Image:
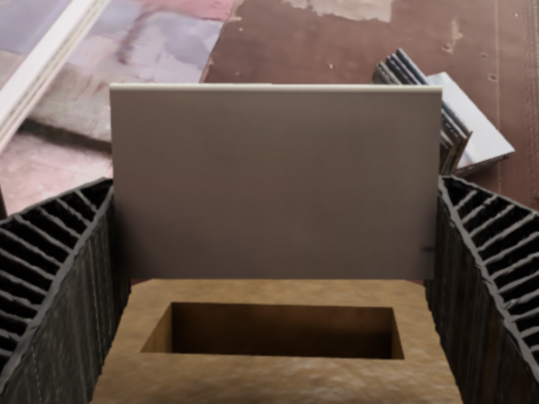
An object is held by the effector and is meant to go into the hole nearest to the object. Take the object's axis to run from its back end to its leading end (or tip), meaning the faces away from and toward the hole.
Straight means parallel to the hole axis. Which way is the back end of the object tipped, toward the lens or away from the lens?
Toward the lens
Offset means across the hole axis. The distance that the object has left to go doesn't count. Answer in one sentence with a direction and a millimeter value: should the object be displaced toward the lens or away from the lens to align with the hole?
It should be displaced 27.9 mm away from the lens.
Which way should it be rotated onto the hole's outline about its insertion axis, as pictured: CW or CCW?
CW
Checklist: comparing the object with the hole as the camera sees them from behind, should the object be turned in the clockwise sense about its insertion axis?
Yes
